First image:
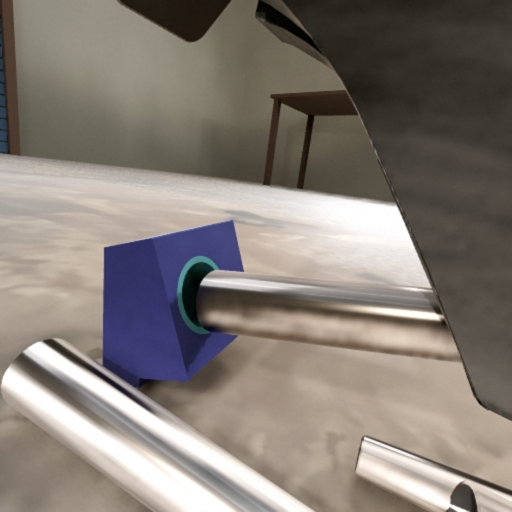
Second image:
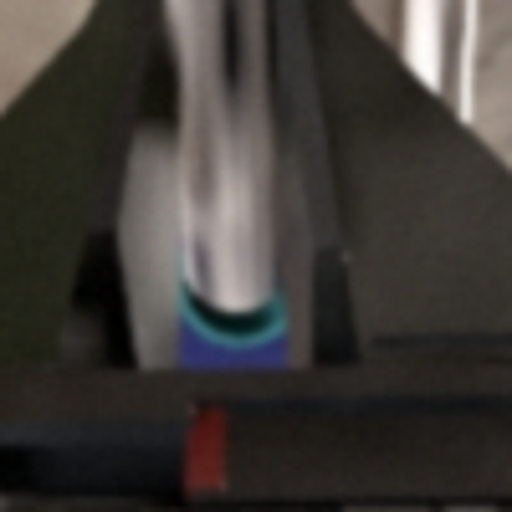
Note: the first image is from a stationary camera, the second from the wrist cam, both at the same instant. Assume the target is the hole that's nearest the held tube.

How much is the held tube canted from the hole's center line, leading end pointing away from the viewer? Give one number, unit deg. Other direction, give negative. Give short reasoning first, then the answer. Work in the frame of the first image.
Leading end at [215, 300]
50 mm back along its center line: [368, 316]
If it were straight, that would be at [369, 290]
The difference has a component of 1.3 px toward the viewer
At about 0.67 px/mm, that's 1.3 / 0.67 = 1.9 mm
Its rear end leans asin(1.9 / 50) = 2° that way, so its leading end points away from the viewer
So: +2
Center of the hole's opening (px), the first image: [204, 294]
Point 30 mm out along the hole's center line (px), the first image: [284, 288]
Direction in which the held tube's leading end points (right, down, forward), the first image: [-0.86, -0.01, 0.51]
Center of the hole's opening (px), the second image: [240, 280]
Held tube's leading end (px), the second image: [237, 261]
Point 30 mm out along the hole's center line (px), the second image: [225, 233]
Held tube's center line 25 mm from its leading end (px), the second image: [234, 204]
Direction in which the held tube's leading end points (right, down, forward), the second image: [0.04, 0.49, 0.87]
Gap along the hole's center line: 4.0 mm
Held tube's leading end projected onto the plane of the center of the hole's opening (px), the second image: [238, 267]
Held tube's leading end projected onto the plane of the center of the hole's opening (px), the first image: [206, 301]
